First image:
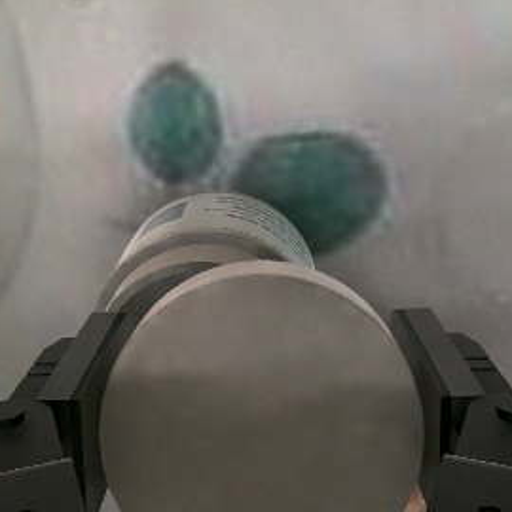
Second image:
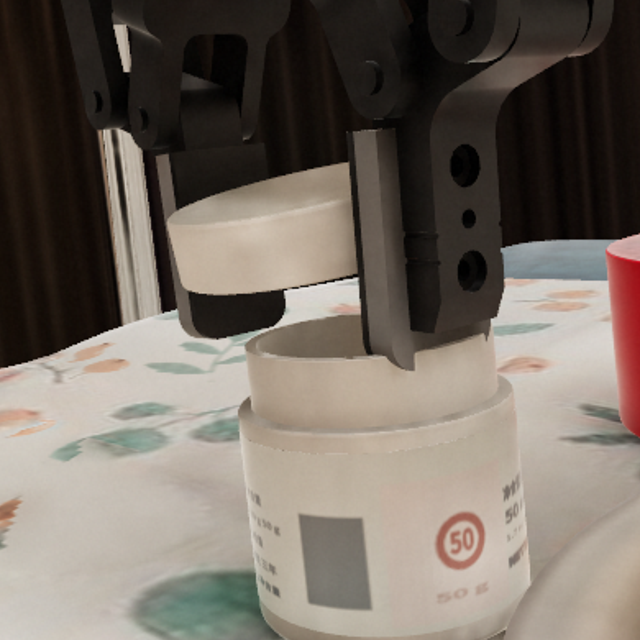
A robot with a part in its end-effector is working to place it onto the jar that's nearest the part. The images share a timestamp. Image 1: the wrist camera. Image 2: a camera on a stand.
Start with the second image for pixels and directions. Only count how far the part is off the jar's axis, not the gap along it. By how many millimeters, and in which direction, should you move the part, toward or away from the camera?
8.9 mm toward the camera
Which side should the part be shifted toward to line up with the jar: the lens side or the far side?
the lens side
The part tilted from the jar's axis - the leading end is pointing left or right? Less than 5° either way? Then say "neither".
right
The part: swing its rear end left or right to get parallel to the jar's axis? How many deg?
right, 6°
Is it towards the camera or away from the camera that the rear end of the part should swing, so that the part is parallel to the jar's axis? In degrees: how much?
away, 5°
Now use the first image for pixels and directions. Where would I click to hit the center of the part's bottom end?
(261, 408)
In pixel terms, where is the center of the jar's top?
(202, 370)
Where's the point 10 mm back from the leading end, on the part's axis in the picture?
(261, 430)
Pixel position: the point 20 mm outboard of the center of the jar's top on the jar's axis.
(192, 425)
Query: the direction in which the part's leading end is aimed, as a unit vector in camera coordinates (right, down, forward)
[0.02, -0.04, 1.00]
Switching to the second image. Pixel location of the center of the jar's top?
(366, 332)
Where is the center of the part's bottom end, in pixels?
(318, 251)
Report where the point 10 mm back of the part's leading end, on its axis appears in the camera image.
(306, 198)
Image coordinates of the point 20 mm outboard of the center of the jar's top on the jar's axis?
(355, 218)
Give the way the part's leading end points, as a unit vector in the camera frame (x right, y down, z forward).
[0.22, 0.96, 0.18]
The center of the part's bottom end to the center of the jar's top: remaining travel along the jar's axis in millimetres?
13.9 mm
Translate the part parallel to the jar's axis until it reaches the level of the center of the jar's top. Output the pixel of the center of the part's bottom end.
(326, 327)
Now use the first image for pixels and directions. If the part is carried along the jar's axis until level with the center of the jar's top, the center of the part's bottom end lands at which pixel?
(262, 371)
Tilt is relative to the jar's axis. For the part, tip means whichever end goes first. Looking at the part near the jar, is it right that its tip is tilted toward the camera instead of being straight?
No
